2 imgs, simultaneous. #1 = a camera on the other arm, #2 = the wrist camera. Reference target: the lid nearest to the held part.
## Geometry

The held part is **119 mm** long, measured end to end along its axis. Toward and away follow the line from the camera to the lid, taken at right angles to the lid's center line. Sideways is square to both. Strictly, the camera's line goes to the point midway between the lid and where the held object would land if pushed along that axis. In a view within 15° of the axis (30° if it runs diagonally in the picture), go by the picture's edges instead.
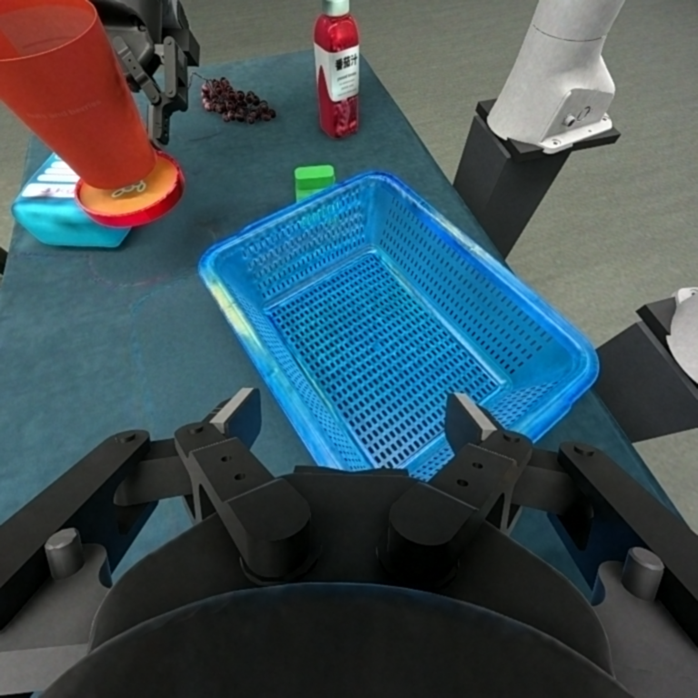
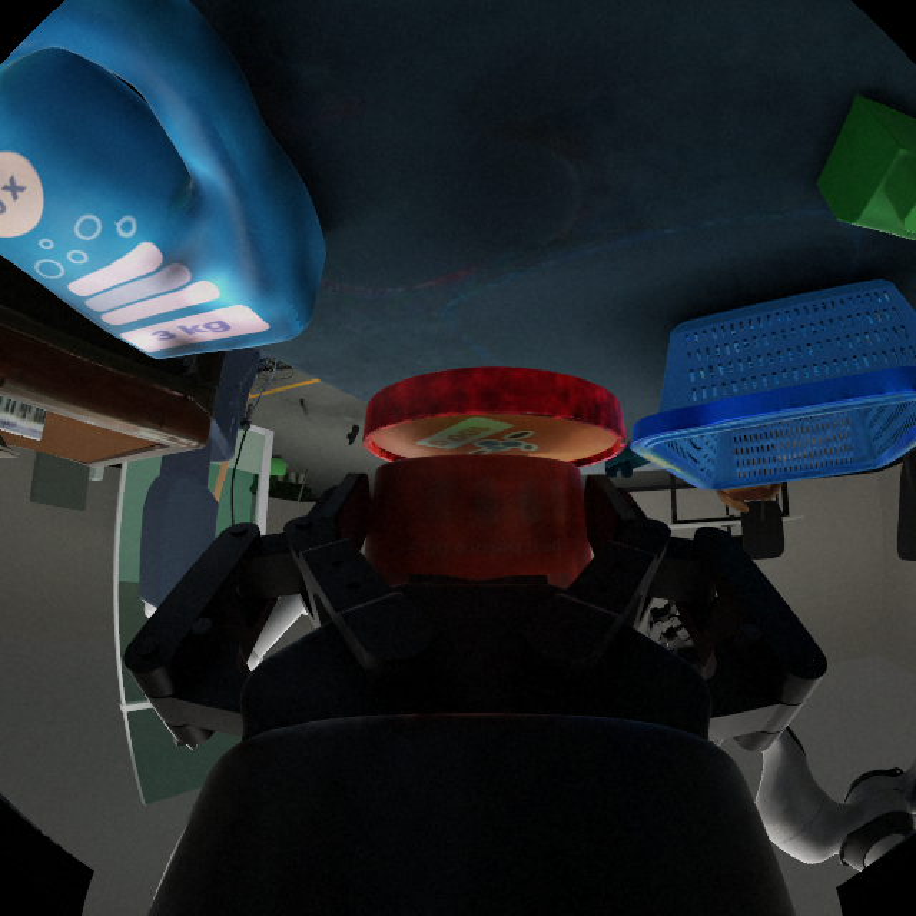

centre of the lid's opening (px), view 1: (127, 180)
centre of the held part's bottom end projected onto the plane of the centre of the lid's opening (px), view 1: (125, 173)
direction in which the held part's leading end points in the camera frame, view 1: [-0.01, 0.42, 0.91]
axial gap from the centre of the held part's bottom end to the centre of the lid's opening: 11 mm
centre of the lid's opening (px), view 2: (494, 452)
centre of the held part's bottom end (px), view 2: (477, 471)
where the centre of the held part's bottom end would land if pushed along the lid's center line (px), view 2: (478, 446)
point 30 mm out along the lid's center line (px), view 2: (493, 520)
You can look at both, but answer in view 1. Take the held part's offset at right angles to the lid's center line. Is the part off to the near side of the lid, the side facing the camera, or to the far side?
far
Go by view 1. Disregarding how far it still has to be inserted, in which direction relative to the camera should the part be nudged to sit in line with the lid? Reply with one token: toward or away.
toward
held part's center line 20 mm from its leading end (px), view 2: (477, 520)
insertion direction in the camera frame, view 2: [0.02, -0.98, 0.20]
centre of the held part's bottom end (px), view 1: (119, 164)
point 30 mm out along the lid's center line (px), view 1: (110, 154)
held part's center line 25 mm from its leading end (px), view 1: (104, 142)
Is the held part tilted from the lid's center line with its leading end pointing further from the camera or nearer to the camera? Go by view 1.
further
